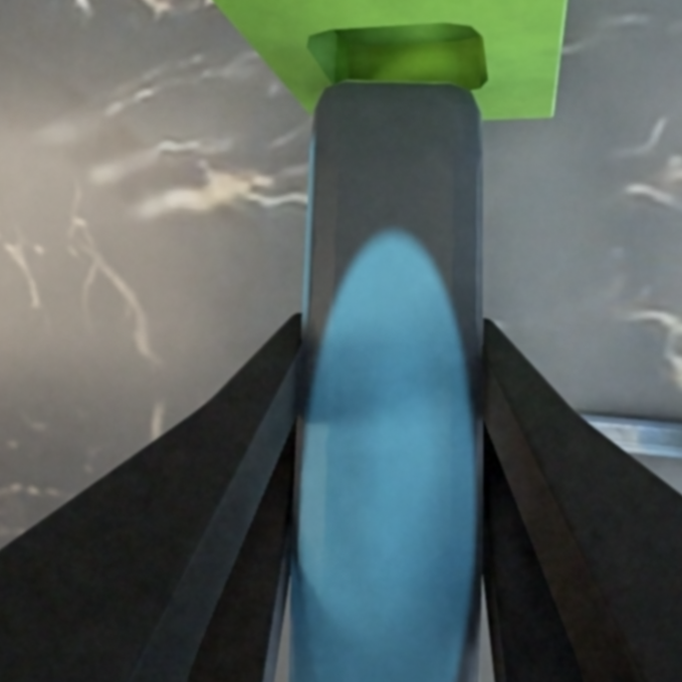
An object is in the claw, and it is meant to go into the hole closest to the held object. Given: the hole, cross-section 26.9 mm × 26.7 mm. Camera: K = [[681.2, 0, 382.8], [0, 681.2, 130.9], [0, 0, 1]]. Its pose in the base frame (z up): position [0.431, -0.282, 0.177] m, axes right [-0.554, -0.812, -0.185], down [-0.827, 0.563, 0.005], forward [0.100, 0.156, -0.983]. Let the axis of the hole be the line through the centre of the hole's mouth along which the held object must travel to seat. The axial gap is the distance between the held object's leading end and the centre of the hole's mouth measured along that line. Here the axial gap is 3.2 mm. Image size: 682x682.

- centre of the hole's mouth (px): (401, 64)
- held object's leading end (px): (398, 92)
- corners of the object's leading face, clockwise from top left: (321, 72), (475, 76), (461, 108), (334, 105)
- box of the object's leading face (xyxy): [321, 72, 475, 108]
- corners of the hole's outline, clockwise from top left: (295, 31), (480, 20), (489, 91), (341, 97)
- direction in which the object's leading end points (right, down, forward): [0.03, -0.98, 0.19]
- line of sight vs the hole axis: 66°
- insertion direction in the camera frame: [0.03, -0.95, 0.32]
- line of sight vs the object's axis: 76°
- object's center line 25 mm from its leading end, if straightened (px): (394, 243)
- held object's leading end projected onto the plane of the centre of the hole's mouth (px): (398, 74)
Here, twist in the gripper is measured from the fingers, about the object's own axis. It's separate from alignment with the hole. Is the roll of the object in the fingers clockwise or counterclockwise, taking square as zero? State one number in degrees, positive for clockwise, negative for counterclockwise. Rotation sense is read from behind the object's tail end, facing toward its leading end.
-1
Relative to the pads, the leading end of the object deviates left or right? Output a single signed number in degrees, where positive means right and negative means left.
0
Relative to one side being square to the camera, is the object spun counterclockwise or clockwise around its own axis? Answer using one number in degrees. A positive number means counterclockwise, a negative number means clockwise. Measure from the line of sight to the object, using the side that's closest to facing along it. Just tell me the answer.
0
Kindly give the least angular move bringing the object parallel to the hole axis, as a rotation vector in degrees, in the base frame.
[4, 6, 1]
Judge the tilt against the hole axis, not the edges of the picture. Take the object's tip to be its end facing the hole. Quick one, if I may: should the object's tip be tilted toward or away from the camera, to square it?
Away
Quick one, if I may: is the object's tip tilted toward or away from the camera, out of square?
Toward
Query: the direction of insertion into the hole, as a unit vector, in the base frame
[0.80, -0.51, -0.32]
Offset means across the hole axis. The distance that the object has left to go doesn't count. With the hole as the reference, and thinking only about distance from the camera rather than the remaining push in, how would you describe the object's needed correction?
Closer to the camera
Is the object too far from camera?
Yes
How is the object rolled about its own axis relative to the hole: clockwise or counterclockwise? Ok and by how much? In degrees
10° clockwise
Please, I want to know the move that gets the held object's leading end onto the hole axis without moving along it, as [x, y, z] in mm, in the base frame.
[0.5, -1.6, 3.8]
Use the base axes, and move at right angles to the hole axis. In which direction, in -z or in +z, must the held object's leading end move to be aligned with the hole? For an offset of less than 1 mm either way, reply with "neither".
+z
